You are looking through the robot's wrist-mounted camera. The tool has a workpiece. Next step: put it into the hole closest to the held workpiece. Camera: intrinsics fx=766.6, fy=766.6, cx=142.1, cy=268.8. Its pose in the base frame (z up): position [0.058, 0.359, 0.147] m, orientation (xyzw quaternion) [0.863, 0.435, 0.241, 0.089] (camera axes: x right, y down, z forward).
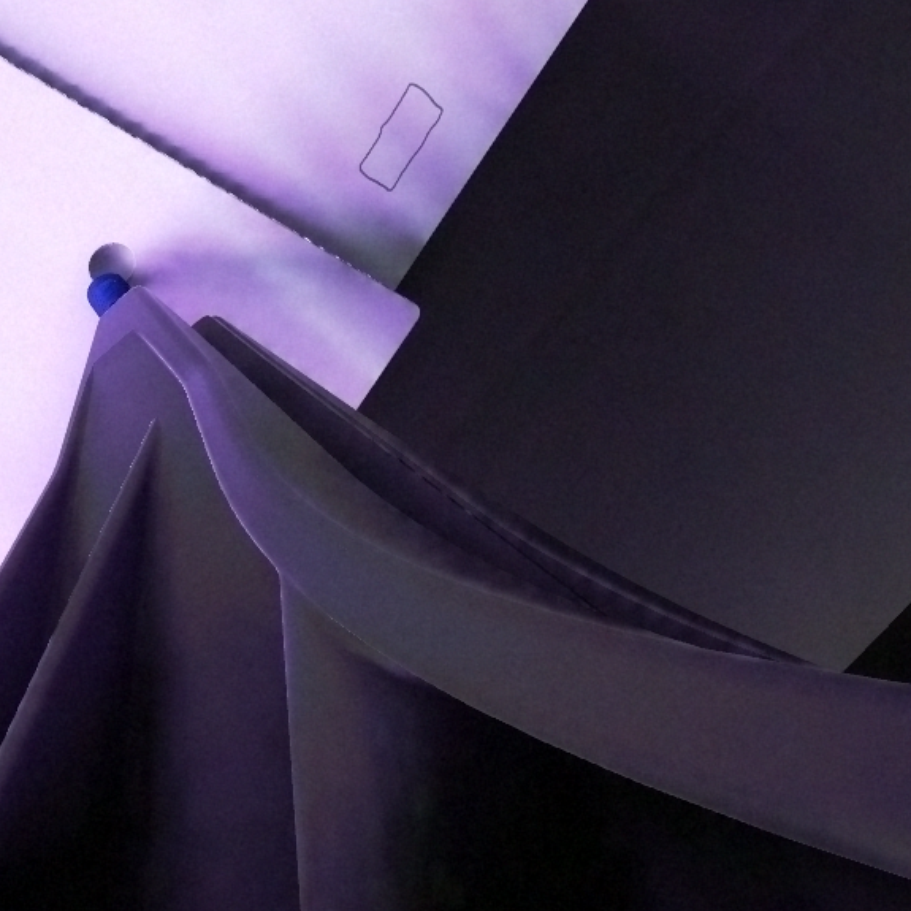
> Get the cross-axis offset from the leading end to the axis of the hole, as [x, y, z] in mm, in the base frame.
[-2.2, 3.8, 0.0]
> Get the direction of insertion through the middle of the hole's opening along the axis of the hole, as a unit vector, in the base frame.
[0.00, 0.00, -1.00]
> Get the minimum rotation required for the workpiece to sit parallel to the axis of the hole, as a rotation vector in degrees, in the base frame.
[0, -1, 0]
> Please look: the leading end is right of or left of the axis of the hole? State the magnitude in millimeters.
left, 2.0 mm
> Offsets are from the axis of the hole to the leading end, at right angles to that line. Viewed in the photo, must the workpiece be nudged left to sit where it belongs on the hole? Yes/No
No
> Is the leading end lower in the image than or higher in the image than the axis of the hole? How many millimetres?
lower, 3.8 mm
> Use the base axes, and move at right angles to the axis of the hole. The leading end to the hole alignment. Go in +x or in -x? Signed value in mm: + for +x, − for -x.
-2.2
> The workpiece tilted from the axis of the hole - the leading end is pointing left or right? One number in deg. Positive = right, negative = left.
-1
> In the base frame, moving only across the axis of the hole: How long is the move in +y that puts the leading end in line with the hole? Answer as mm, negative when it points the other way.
3.8
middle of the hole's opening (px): x=112, y=265
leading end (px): x=106, y=291
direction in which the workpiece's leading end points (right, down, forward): [-0.35, -0.37, 0.86]
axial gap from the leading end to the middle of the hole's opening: 2.7 mm
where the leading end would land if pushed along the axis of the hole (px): x=102, y=285
